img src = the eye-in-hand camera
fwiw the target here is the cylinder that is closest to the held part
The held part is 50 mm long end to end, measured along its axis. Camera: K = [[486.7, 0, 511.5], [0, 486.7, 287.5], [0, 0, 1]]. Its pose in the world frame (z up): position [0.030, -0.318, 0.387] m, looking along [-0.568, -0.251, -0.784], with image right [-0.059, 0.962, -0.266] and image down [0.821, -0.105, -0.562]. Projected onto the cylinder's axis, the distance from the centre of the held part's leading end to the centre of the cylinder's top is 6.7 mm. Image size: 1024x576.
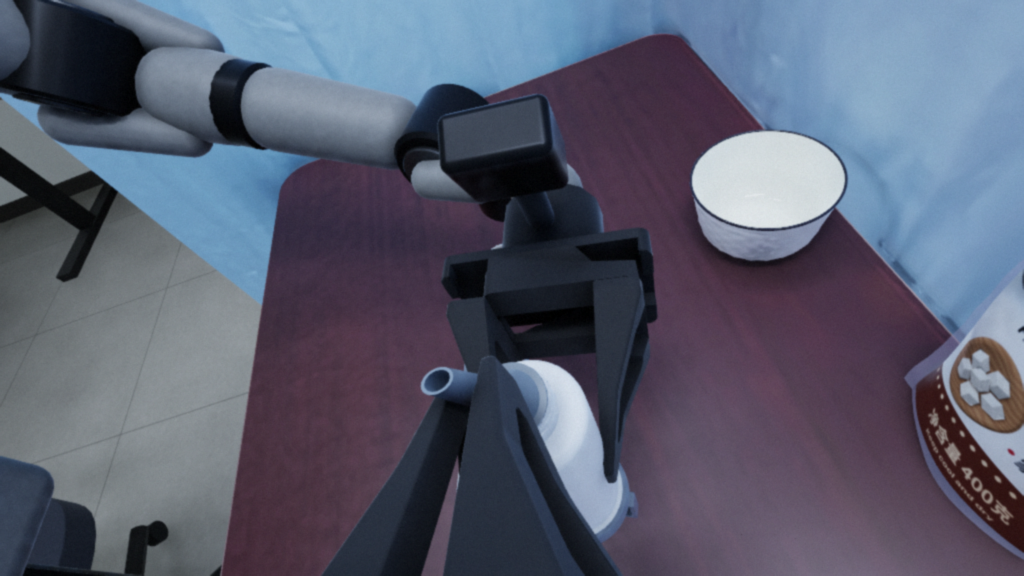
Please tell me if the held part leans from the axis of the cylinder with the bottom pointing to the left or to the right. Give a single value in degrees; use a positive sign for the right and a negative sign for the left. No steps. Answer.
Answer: +6
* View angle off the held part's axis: 21°
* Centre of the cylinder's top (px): [512, 398]

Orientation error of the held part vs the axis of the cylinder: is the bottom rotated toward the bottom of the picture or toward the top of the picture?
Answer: Up
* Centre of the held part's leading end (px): [512, 399]
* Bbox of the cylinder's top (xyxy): [475, 363, 551, 437]

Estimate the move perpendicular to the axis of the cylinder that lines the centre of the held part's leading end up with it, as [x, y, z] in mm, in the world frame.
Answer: [-3.1, -2.0, 0.0]
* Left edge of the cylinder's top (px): [475, 403]
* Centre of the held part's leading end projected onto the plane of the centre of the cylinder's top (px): [517, 407]
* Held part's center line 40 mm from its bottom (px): [452, 384]

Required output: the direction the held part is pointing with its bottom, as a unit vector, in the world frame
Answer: [-0.29, 0.08, -0.95]
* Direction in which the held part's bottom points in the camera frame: [0.35, 0.29, 0.89]

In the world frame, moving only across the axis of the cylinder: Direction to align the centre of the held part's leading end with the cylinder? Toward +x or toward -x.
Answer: -x

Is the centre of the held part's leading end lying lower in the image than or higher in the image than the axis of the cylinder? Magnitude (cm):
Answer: Lower, 0.32 cm

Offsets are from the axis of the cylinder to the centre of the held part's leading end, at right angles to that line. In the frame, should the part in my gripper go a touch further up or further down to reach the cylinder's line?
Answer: up
